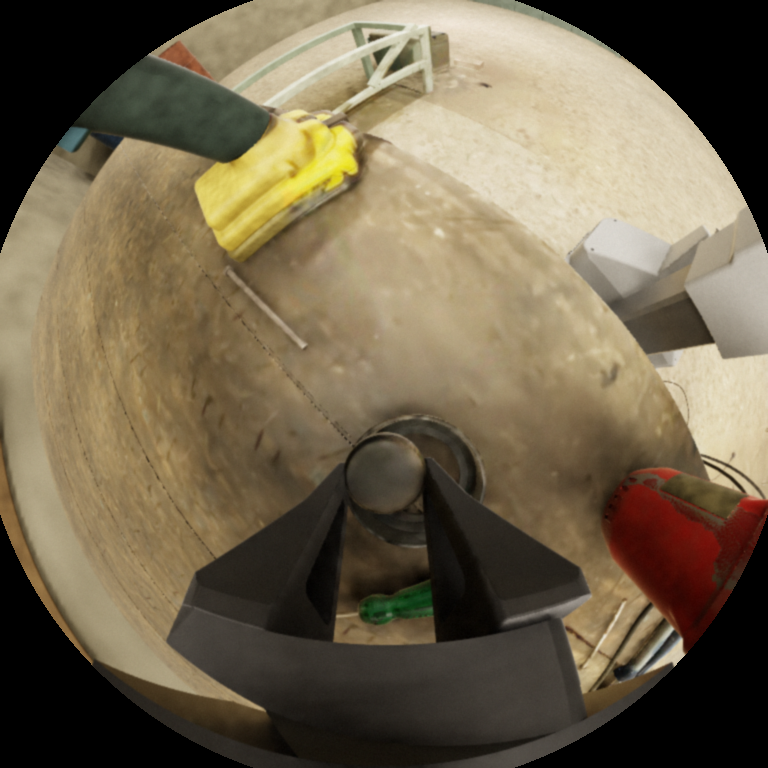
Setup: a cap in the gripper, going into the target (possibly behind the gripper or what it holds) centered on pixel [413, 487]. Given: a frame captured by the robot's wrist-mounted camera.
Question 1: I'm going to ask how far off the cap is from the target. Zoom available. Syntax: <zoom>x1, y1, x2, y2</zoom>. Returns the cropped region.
<zoom>250, 340, 540, 630</zoom>
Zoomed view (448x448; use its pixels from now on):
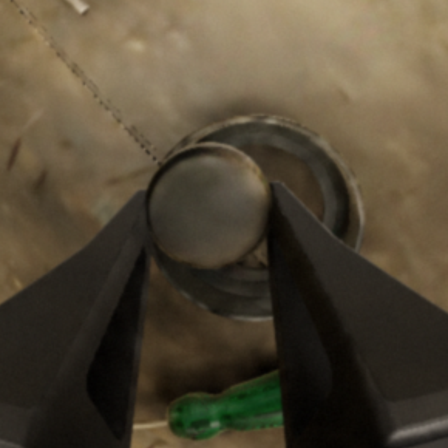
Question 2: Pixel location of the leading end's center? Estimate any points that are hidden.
(209, 200)
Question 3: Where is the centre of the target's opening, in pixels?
(252, 227)
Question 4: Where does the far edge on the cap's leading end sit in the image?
(189, 252)
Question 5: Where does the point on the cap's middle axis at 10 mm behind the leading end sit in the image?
(208, 211)
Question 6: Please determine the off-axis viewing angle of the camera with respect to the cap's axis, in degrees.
15
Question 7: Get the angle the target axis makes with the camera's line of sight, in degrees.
20
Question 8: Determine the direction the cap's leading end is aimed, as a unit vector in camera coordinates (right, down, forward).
[0.01, 0.04, 1.00]
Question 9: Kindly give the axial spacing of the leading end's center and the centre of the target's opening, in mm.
4.9
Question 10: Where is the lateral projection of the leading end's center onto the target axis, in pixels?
(251, 233)
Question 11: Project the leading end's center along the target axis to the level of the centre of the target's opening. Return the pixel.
(212, 195)
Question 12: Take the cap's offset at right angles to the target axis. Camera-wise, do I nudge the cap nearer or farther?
farther
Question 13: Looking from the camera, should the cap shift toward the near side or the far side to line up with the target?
Far side
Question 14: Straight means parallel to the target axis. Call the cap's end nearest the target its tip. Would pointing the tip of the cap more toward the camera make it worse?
No
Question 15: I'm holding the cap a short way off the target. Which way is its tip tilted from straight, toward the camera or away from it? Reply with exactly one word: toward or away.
away
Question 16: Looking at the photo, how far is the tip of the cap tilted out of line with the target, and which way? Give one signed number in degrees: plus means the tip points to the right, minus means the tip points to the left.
-9°
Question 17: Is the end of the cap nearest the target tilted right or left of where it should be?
left
